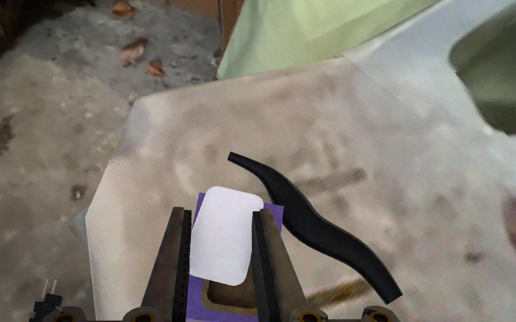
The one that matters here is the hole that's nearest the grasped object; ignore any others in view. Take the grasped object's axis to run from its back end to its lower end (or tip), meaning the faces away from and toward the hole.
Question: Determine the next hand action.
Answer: Tilt the grasped object's back end 15° toward the bottom of the picture, pivoting on its lower end. Roll it 6° counterclockwise, as seen from its back end. Move the grasped object 8.4 mm right and 0.7 mm toward the bottom of the picture. Then guide it straight in.

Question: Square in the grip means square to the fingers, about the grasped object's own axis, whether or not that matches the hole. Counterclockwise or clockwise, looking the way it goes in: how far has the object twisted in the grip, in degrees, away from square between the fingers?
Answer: clockwise, 15 degrees

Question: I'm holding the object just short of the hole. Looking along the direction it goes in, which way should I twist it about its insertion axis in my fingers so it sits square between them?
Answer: Counterclockwise

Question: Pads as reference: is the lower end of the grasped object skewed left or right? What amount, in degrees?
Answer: 0°

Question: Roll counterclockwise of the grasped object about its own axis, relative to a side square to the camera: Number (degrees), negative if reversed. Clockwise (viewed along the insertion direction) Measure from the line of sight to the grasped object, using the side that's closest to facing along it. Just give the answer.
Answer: -10
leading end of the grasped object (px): (224, 243)
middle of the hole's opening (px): (238, 264)
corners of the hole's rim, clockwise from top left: (218, 222), (269, 230), (259, 310), (204, 302)
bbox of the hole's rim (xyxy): [204, 222, 269, 310]
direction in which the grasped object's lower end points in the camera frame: [-0.11, 0.66, 0.74]
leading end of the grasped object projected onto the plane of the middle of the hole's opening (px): (221, 263)
